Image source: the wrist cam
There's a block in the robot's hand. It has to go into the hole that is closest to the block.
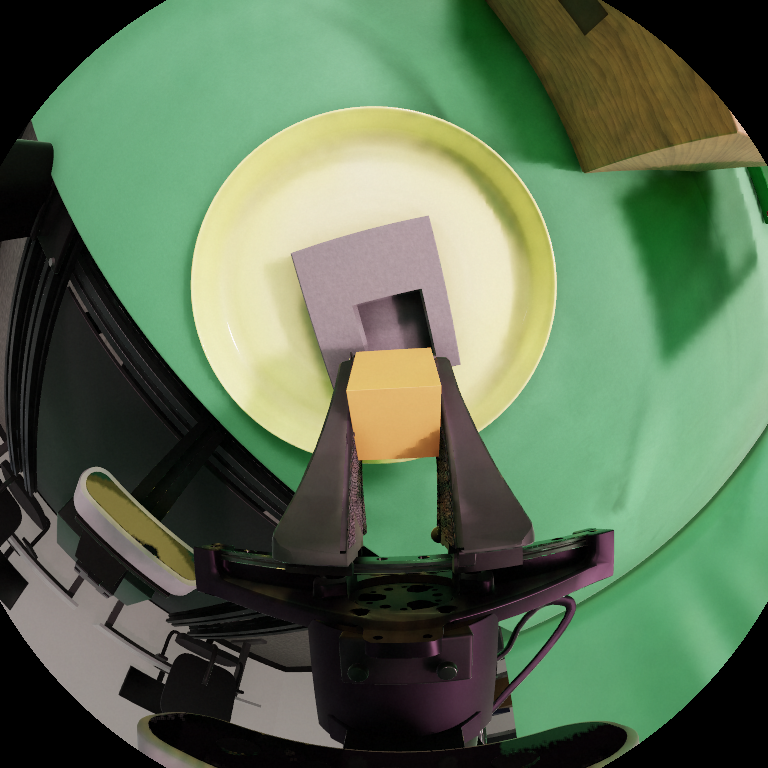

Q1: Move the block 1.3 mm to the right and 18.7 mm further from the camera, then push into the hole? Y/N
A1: No. That move goes the wrong way. Swing the block's tail end 7° nearer to the camera, pivoting on its leading end. Twist it 10° anticlockwise, as seen from its tail end. Shift the block 1.3 mm to the right and 18.7 mm nearer to the camera. Then guide it straight in.
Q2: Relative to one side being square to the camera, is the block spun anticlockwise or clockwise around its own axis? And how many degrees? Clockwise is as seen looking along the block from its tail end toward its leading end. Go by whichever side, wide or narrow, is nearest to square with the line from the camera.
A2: 3° anticlockwise
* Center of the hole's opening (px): (395, 330)
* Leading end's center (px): (395, 382)
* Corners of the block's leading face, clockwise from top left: (356, 351), (430, 347), (430, 410), (364, 413)
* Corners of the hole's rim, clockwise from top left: (352, 305), (421, 288), (436, 356), (370, 371)
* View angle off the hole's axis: 13°
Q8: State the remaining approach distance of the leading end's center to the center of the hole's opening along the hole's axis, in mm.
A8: Unclear from nearly end-on: roughly 6 to 21 mm. A side view would settle it.
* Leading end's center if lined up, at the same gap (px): (396, 338)
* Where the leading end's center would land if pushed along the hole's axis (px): (395, 370)
